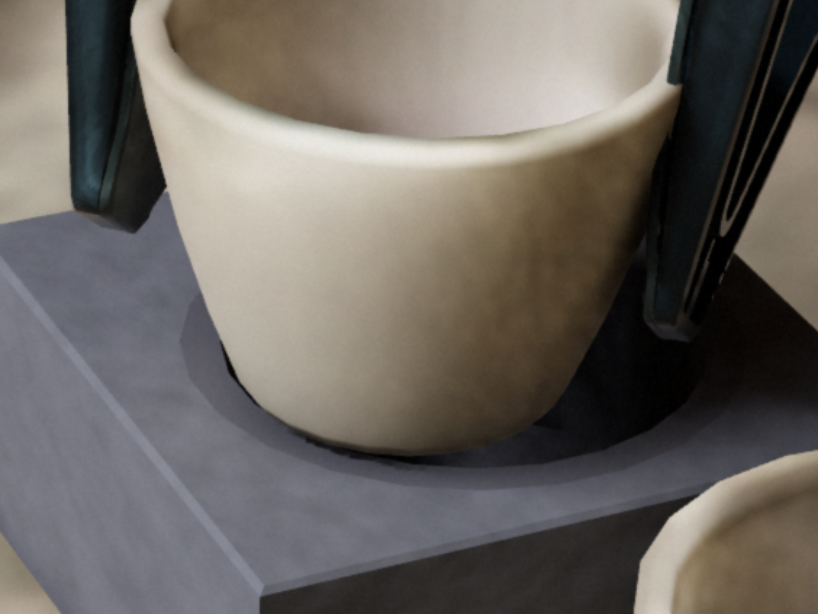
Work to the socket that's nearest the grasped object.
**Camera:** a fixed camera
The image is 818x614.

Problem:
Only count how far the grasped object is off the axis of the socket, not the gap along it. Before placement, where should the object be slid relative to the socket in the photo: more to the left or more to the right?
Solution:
It should be slid more to the right.
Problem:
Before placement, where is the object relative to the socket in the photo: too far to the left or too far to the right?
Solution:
It's too far to the left.
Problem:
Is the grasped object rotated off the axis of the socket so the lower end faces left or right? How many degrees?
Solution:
0.8° left
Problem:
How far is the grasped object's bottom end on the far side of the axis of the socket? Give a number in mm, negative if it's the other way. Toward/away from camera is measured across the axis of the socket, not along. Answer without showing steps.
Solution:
-9
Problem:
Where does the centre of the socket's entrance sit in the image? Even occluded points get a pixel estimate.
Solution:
[464, 341]
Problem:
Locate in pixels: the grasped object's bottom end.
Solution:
[401, 375]
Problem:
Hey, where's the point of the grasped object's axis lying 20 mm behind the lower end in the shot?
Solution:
[410, 197]
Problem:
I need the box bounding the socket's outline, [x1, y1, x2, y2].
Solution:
[219, 224, 706, 468]
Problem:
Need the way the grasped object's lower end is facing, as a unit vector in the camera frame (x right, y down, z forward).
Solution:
[-0.06, 0.89, 0.45]
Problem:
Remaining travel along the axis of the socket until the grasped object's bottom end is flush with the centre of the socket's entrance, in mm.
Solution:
1 mm
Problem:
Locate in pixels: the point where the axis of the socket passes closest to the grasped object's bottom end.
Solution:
[464, 330]
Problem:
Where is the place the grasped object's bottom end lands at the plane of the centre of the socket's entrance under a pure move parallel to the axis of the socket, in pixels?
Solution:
[401, 385]
